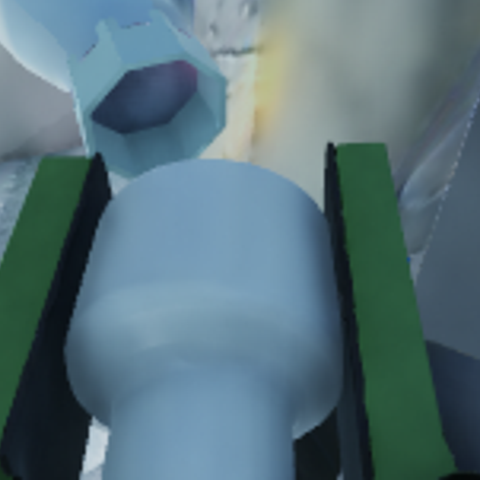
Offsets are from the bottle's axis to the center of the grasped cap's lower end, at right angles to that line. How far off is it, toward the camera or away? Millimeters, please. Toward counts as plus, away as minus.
-4 mm
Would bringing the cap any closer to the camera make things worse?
No
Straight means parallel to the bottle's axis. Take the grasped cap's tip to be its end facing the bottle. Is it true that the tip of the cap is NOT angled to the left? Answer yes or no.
yes
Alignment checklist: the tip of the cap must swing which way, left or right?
left
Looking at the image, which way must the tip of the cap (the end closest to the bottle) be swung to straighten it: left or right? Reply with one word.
left
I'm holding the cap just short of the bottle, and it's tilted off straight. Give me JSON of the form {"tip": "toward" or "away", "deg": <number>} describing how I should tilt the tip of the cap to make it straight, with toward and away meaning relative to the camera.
{"tip": "toward", "deg": 8.4}
